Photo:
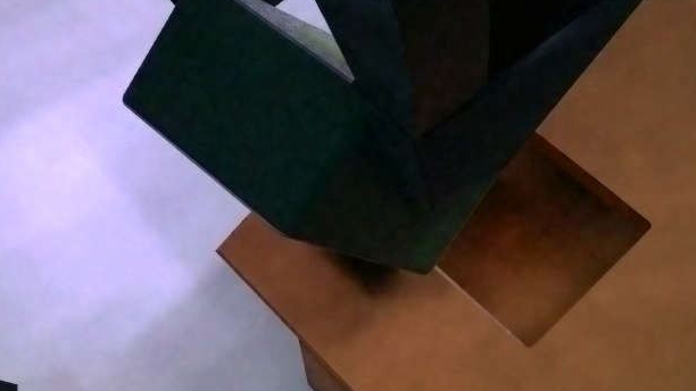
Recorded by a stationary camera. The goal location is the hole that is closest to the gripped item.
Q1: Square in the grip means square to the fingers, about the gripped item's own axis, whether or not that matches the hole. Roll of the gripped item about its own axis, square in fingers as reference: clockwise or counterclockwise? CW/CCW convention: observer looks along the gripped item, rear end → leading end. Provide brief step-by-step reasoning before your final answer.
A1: Across its leading end, its midline runs from [346, 213] to [425, 95]
Square in the fingers, that would run from [343, 210] to [428, 97]
So it's rolled about 4° counterclockwise
Answer: counterclockwise
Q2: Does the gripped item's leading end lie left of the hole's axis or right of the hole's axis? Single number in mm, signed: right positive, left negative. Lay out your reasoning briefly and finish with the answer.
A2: Leading end at [385, 155], hole at [488, 204]
Gap along the axis ≈ 13.2 mm
Pushed straight in, it lands at [419, 185]
Its miss has a component of 67.2 px left
Scale that way ≈ 6.64 px/mm
Offset = 67.2 / 6.64 = 10.1 mm
Answer: -10.1
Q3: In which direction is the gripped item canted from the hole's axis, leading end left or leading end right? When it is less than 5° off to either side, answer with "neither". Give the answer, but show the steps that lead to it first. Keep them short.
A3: Leading end at [385, 155]
30 mm back along its center line: [260, 106]
If it were straight, that would be at [295, 74]
The difference has a component of 40.0 px left
At about 7.19 px/mm, that's 40.0 / 7.19 = 5.6 mm
Its rear end leans asin(5.6 / 30) = 11° that way, so its leading end points right
Answer: right
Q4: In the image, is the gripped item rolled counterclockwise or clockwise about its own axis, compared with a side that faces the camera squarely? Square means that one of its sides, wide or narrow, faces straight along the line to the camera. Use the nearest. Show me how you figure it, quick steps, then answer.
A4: Across its leading end, its midline runs from [346, 213] to [425, 95]
Square to the camera, that would run from [357, 219] to [413, 89]
So it's rolled about 12° clockwise
Answer: clockwise
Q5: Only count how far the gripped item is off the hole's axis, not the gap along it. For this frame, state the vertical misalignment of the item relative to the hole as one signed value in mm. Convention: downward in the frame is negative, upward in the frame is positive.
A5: +5.8 mm
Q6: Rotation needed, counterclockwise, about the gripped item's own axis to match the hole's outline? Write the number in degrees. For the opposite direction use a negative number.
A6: -4
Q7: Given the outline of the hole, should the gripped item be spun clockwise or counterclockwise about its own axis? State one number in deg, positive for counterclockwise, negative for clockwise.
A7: -4
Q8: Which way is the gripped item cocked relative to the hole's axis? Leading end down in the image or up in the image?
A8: up
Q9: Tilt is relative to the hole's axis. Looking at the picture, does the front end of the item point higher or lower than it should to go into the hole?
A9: higher
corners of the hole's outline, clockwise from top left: [454, 69], [655, 223], [526, 352], [344, 187]
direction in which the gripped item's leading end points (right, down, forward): [0.73, 0.17, 0.67]
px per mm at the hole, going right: 6.8
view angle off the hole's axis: 28°
